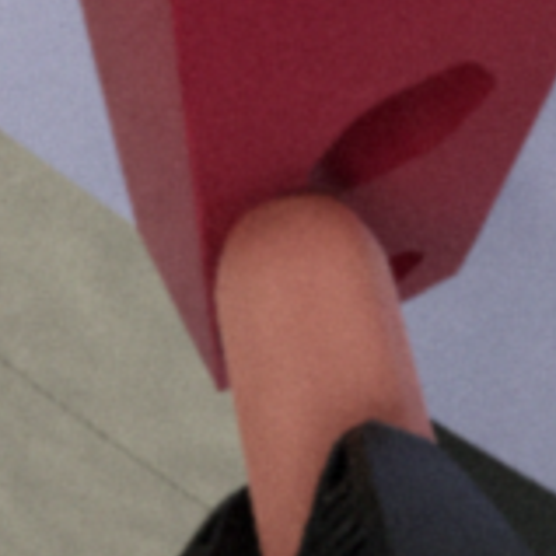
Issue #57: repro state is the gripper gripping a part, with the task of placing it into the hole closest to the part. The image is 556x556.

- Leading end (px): (288, 218)
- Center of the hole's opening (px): (404, 130)
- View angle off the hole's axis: 71.9 degrees
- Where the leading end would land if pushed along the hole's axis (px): (281, 206)

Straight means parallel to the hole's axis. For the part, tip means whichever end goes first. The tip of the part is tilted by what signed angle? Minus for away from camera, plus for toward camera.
-10.2°

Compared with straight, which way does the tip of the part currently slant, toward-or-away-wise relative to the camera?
Away from the camera

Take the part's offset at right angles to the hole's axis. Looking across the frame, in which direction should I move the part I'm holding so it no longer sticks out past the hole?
To the right.

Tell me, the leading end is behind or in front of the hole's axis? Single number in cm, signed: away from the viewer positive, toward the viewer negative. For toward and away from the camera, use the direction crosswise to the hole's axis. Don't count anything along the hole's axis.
0.14

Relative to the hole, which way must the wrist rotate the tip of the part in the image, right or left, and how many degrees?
Left, 14.2 degrees

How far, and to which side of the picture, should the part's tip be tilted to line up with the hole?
14.2° to the left
